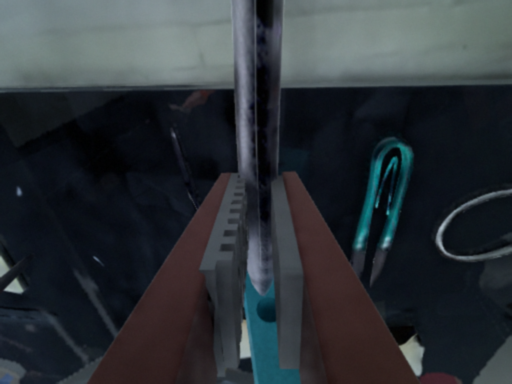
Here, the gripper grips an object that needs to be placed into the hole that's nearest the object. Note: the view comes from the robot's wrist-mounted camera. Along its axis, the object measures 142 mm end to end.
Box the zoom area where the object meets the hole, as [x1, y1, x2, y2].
[180, 180, 350, 350]
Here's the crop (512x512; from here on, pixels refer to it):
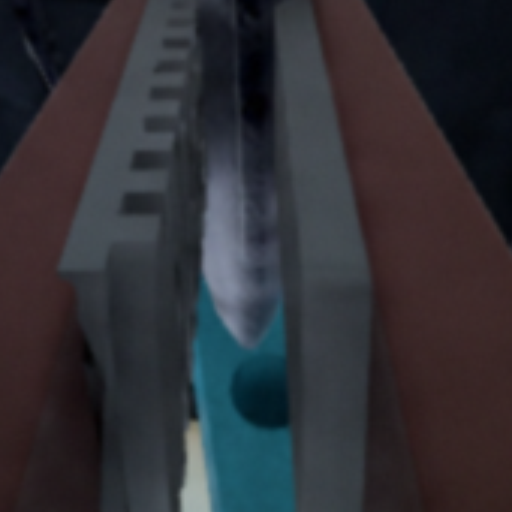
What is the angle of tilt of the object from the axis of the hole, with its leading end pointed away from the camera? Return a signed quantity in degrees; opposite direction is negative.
1
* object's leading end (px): (250, 343)
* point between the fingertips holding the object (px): (238, 78)
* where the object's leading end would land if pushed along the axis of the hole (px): (250, 410)
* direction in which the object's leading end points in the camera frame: [0.03, 0.83, 0.56]
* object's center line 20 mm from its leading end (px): (246, 230)
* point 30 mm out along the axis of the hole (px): (269, 232)
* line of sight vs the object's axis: 35°
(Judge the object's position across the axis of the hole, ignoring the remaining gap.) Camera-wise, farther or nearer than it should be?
Nearer
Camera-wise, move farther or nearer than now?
Farther
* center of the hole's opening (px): (268, 389)
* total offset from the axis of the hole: 0.39 cm
